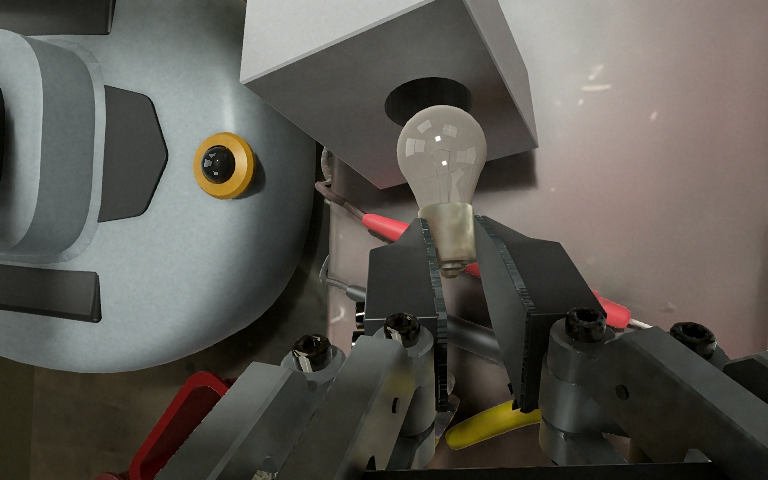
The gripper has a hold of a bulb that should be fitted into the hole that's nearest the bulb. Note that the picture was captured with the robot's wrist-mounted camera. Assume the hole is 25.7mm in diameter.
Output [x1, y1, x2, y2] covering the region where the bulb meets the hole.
[320, 0, 640, 320]
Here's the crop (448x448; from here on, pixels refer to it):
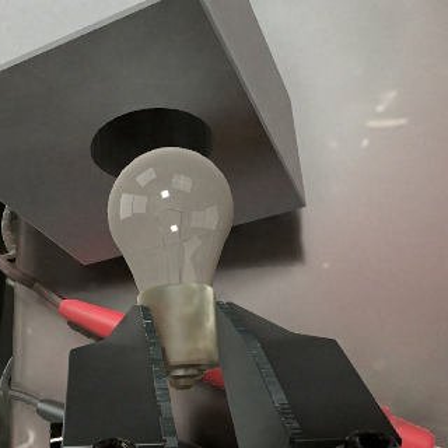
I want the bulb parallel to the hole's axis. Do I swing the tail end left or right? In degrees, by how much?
0°
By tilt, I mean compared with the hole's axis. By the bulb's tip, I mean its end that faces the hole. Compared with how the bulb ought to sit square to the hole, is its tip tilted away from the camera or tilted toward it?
Toward it
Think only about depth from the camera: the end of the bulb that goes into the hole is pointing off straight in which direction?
Toward the camera
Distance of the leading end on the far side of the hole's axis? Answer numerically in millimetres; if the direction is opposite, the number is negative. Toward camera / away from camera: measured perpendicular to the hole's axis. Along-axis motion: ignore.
-2.1
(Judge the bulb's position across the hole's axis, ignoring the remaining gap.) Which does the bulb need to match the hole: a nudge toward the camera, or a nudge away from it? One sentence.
It needs a nudge away from the camera.
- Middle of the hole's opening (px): (151, 148)
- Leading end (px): (165, 153)
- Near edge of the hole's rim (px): (148, 108)
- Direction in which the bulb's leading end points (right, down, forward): [-0.05, -0.98, 0.18]
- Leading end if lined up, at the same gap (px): (152, 160)
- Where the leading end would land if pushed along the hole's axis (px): (164, 140)
